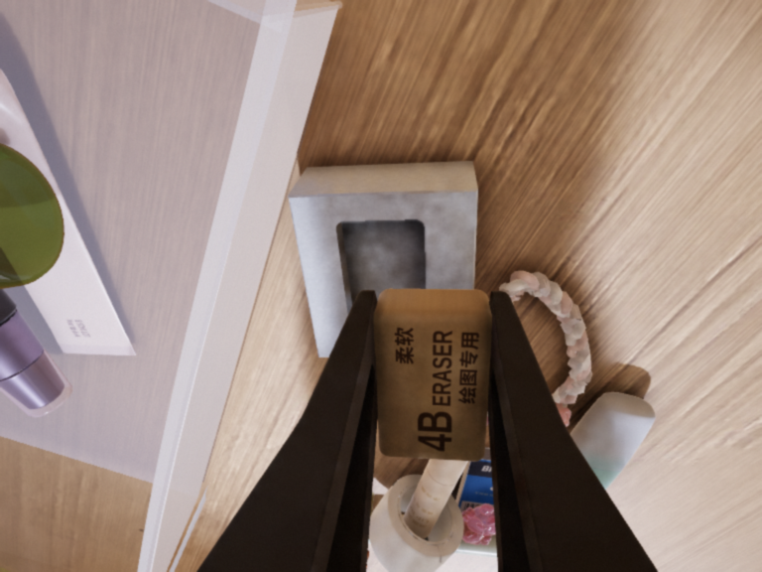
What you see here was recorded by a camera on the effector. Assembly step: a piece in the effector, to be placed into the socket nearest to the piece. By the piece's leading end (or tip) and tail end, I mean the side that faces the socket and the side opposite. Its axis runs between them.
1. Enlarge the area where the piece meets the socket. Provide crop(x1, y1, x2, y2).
crop(280, 170, 670, 560)
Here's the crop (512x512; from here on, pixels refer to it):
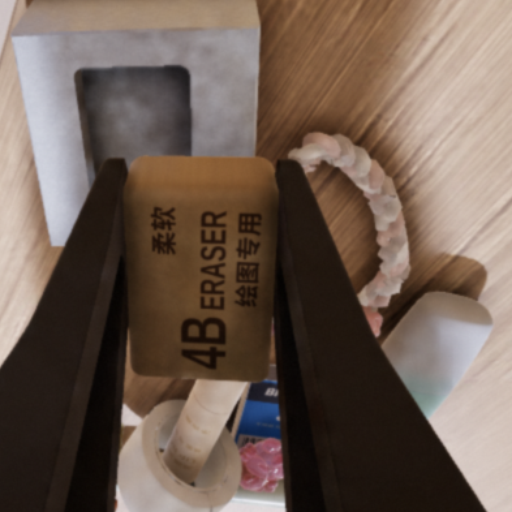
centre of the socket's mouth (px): (136, 143)
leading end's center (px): (200, 249)
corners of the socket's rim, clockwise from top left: (72, 68), (189, 65), (193, 210), (92, 209)
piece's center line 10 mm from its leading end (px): (199, 279)
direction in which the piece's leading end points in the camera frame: [0.12, -0.38, 0.92]
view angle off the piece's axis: 31 degrees
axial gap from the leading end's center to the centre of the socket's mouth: 36.3 mm
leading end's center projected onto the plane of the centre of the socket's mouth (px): (202, 145)
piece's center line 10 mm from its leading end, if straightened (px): (200, 288)
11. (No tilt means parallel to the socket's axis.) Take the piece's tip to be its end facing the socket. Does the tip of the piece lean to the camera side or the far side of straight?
It leans to the far side, by 10°.
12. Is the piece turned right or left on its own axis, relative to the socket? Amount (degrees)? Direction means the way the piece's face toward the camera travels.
1 degree right
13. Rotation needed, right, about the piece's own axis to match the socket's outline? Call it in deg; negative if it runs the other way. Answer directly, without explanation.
-1
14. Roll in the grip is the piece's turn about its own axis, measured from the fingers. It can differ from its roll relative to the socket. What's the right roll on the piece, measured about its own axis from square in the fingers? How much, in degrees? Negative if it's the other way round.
1
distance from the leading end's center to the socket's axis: 15.4 mm
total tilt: 10 degrees
